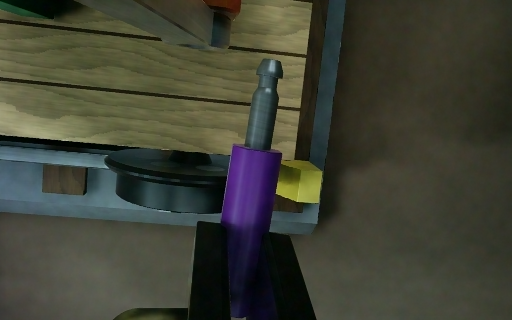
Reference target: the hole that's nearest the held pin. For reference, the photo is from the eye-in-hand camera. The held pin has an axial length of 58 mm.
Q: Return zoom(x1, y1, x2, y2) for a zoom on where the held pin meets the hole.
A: zoom(80, 0, 390, 310)
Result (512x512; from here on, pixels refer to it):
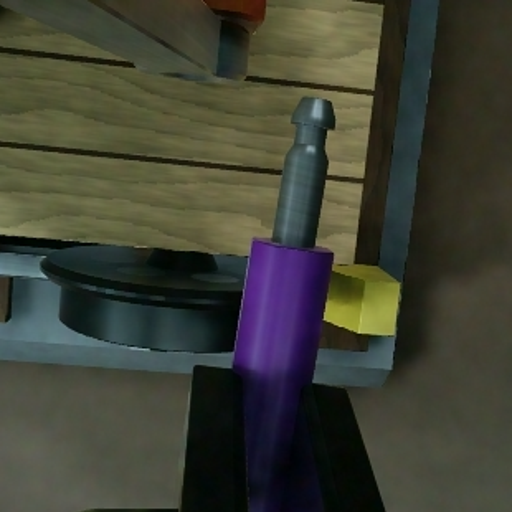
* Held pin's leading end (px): (316, 99)
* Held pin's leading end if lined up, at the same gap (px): (189, 85)
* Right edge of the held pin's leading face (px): (336, 102)
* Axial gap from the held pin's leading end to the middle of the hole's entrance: 1.2 mm
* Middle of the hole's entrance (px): (189, 76)
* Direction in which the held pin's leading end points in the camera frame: [0.16, -0.98, -0.11]
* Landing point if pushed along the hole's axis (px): (317, 90)

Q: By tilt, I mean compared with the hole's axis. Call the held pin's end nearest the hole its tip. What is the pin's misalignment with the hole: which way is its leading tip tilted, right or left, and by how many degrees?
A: Right, 3 degrees

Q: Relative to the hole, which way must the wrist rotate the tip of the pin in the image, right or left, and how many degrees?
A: Left, 3 degrees

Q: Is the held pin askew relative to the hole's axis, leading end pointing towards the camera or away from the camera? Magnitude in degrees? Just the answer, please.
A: Away, 2°

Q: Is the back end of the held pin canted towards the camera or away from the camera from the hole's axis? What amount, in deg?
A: Towards, 2°
